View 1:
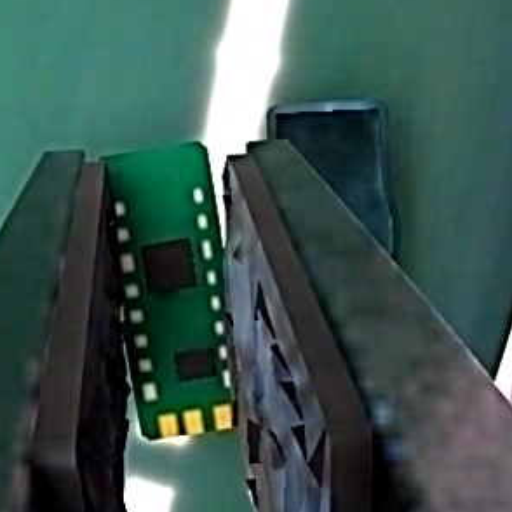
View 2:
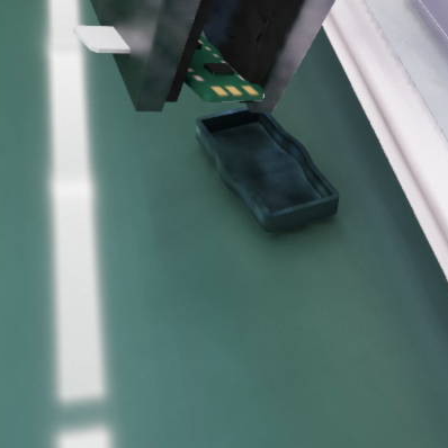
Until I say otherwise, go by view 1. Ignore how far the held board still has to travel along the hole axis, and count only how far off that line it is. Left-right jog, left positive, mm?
-14.8 mm
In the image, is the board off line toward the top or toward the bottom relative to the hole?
Toward the bottom
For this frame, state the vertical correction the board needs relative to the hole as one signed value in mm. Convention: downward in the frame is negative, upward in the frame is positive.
+2.4 mm
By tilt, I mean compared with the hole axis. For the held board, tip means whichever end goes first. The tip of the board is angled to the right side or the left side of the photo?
It is angled to the left side.
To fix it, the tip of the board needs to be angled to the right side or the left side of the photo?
It needs to be angled to the right side.
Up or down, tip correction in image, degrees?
Up 3°
